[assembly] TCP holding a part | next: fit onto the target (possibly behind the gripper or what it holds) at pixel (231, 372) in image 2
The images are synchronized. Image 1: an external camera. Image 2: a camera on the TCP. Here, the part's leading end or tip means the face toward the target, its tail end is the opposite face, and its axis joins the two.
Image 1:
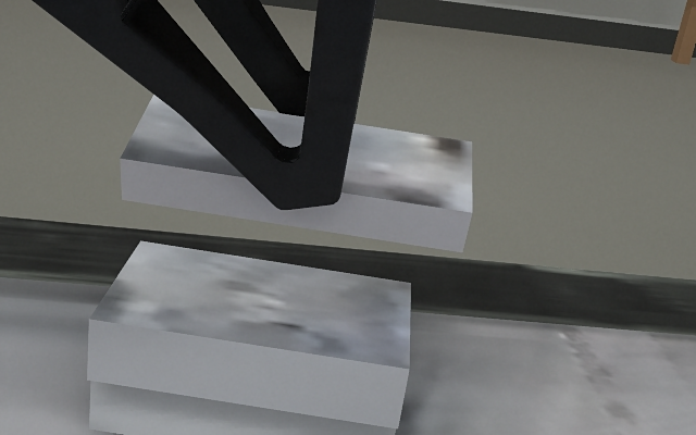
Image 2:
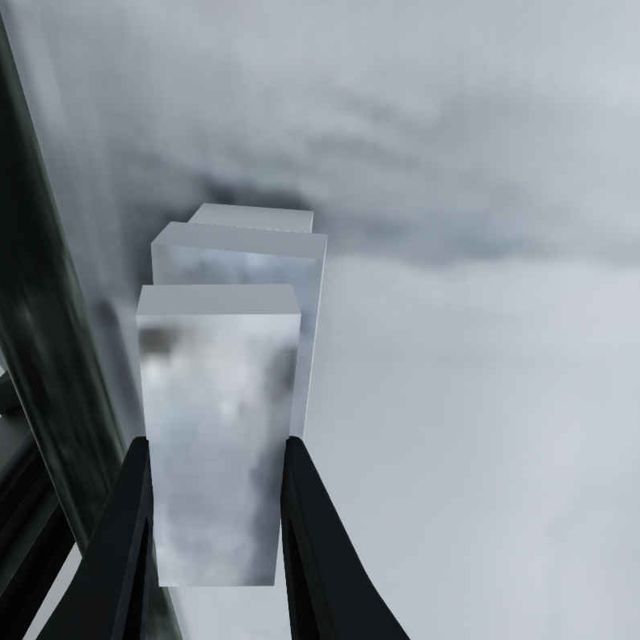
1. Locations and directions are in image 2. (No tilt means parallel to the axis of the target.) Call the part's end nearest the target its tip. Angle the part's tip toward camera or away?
toward

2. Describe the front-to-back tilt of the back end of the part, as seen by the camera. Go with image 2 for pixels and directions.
Leaning toward the camera

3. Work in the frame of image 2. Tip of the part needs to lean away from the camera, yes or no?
No

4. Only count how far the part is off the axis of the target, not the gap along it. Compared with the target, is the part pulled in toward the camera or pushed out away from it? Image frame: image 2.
Pulled in

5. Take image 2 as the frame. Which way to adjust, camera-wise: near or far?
Far.

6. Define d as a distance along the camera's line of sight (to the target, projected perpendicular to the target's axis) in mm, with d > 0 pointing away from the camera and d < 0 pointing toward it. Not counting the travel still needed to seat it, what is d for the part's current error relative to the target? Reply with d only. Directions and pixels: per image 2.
-7

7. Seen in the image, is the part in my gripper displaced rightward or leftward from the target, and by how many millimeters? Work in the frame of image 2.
Rightward, 2 mm

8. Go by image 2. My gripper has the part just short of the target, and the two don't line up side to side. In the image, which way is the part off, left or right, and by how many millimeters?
Right, 2 mm

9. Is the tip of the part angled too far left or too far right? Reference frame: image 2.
Too far left
